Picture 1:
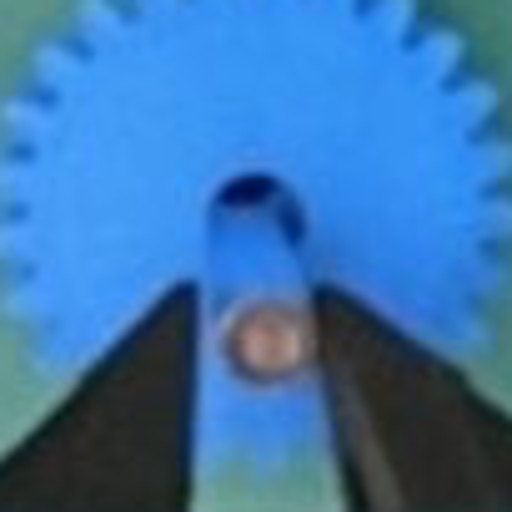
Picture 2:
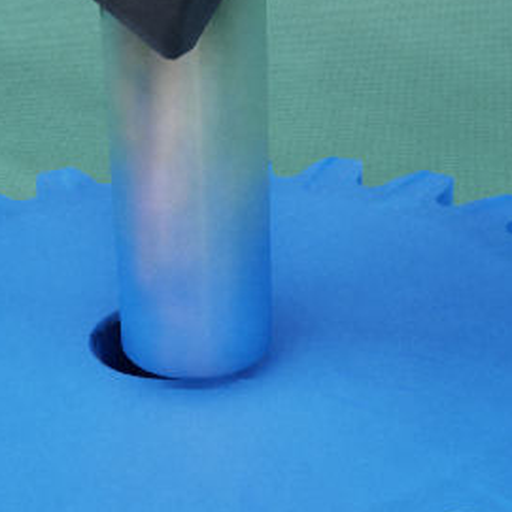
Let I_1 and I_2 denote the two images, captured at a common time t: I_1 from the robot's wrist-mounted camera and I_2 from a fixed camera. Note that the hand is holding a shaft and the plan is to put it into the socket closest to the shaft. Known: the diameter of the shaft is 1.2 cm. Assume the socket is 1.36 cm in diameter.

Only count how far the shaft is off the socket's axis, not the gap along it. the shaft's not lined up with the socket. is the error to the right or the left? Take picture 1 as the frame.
to the left
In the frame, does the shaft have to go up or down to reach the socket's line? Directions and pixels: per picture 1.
It has to go up in the frame.
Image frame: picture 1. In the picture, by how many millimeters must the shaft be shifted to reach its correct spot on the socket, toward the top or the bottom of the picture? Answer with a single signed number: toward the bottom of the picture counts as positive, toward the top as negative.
-3.5 mm
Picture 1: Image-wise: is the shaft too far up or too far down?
Too far down
